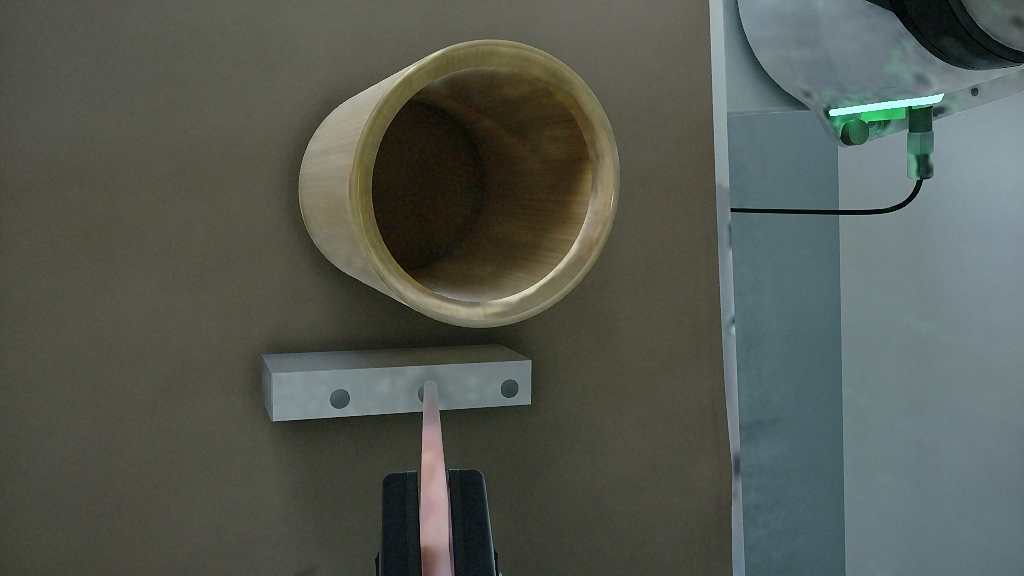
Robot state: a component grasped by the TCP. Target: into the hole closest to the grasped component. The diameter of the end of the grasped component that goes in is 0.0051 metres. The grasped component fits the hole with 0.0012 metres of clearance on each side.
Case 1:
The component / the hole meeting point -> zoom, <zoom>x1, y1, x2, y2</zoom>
<zoom>380, 340, 480, 440</zoom>
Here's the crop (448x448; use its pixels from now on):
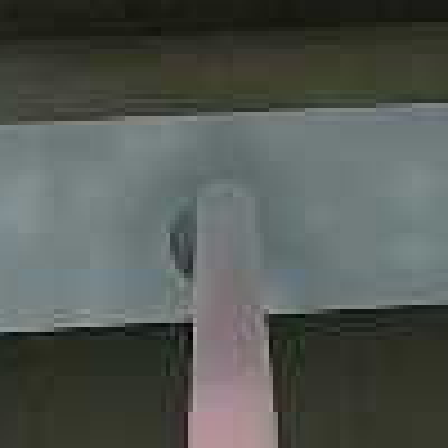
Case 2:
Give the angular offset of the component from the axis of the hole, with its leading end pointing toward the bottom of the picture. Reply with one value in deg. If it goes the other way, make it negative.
1
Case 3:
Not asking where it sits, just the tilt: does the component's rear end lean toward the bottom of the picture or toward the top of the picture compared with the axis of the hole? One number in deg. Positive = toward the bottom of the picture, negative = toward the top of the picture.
-1
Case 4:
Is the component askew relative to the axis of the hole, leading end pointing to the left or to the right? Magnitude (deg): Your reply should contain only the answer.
right, 14 deg
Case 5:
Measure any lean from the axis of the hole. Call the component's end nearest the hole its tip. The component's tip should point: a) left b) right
a
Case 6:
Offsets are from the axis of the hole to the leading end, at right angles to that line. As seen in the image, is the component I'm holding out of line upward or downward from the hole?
upward
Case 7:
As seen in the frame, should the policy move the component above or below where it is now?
Below
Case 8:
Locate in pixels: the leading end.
x=225, y=205
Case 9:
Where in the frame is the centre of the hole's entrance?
x=211, y=240
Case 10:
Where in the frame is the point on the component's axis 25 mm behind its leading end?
x=227, y=262
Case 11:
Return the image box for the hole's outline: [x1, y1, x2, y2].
[168, 196, 254, 284]
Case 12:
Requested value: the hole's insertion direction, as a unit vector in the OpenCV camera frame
[-0.33, -0.10, 0.94]
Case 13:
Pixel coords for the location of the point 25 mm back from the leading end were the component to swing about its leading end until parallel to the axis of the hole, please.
x=303, y=265
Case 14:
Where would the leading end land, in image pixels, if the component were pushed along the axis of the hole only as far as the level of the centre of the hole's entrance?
x=216, y=198
